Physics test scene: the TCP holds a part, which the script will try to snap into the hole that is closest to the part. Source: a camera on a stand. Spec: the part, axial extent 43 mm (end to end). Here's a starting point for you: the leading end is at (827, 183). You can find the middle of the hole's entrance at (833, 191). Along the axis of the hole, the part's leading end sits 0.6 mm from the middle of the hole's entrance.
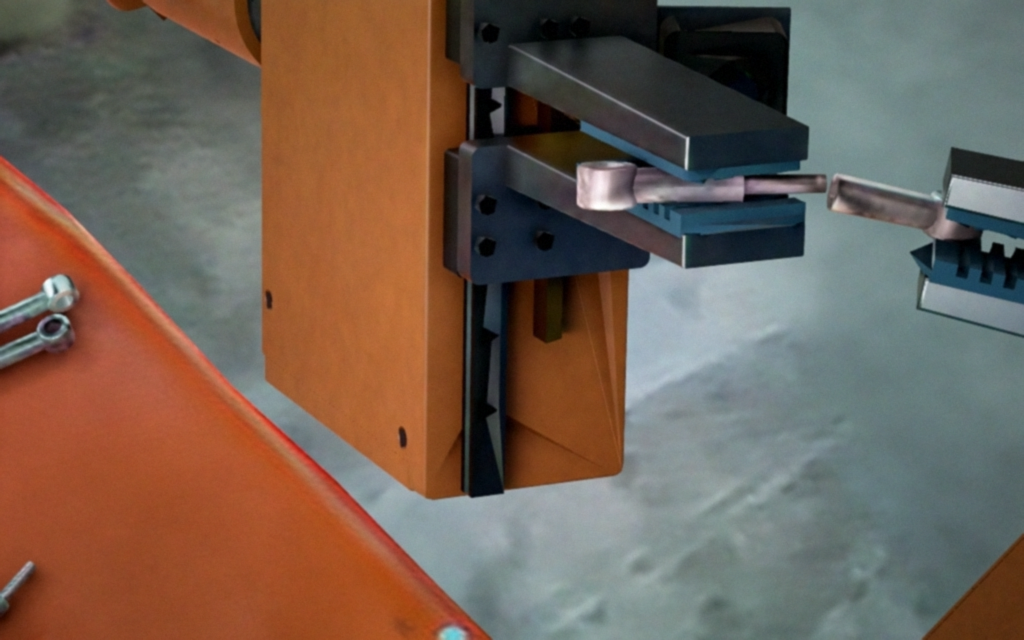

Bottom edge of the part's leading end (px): (827, 193)
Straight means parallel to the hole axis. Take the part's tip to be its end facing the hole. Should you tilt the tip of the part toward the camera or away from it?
away
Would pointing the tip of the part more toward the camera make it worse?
Yes
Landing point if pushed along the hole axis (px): (830, 184)
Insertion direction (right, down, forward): [0.97, 0.17, 0.14]
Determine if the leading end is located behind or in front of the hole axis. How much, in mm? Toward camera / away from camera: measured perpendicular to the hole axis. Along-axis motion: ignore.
3 mm behind
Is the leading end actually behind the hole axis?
Yes
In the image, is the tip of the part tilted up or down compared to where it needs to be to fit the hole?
up
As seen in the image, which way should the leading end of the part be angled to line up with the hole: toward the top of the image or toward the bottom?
bottom
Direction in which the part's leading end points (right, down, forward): [1.00, -0.01, 0.08]
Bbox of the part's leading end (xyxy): [825, 174, 828, 192]
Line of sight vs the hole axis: 77 degrees
